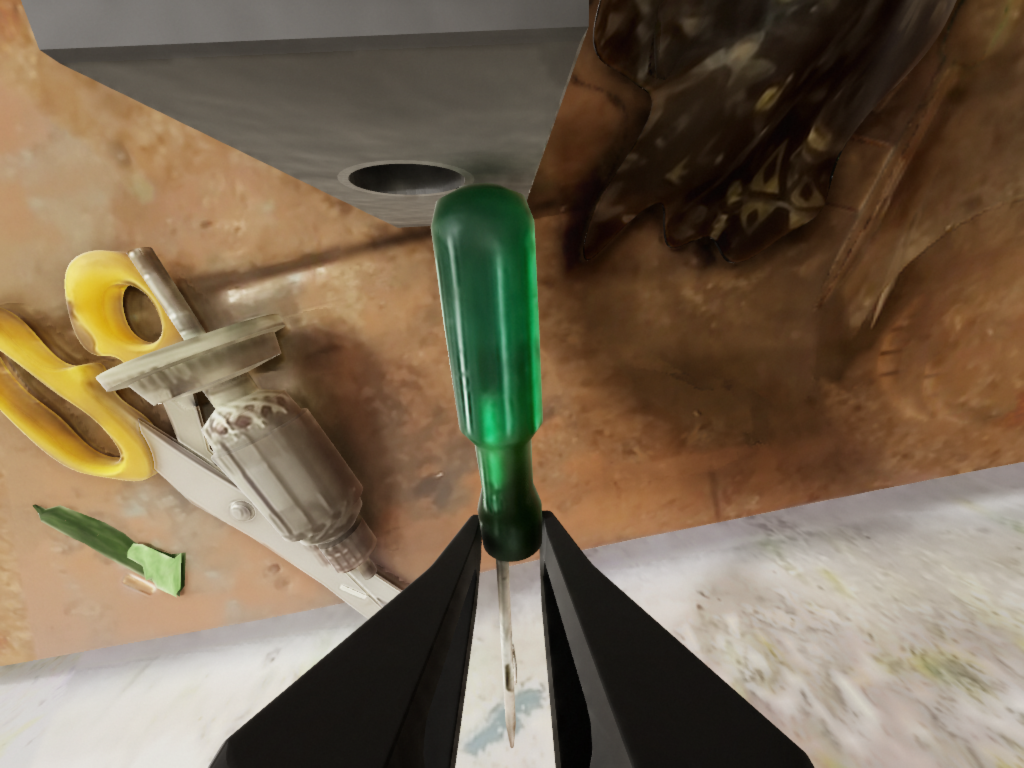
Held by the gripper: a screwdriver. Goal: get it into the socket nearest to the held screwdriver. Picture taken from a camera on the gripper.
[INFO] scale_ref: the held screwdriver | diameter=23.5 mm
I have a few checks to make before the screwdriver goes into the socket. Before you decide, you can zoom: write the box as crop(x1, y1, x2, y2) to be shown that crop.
crop(270, 80, 710, 520)
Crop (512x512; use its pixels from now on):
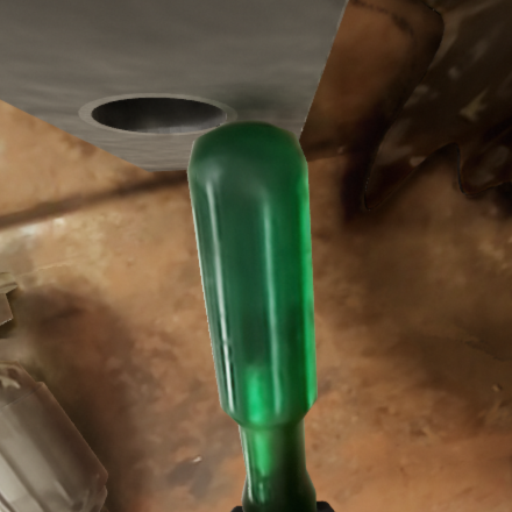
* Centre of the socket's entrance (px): (161, 118)
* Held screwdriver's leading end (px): (243, 123)
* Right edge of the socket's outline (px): (227, 117)
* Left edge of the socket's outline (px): (93, 119)
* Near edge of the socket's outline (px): (152, 97)
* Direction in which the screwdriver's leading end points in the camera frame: [-0.07, -0.95, -0.31]
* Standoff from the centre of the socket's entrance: 3.1 mm
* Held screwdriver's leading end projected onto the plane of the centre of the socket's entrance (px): (242, 105)
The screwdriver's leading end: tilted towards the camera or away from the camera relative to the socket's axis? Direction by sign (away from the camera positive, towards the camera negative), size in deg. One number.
-1
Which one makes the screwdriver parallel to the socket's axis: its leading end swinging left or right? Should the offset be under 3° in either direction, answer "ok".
ok
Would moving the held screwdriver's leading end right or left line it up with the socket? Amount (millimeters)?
Left, 15.7 mm
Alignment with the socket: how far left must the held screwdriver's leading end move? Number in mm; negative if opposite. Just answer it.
15.7
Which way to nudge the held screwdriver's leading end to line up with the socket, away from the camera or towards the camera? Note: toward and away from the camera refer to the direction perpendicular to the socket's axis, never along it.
Away
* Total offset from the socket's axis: 17.7 mm
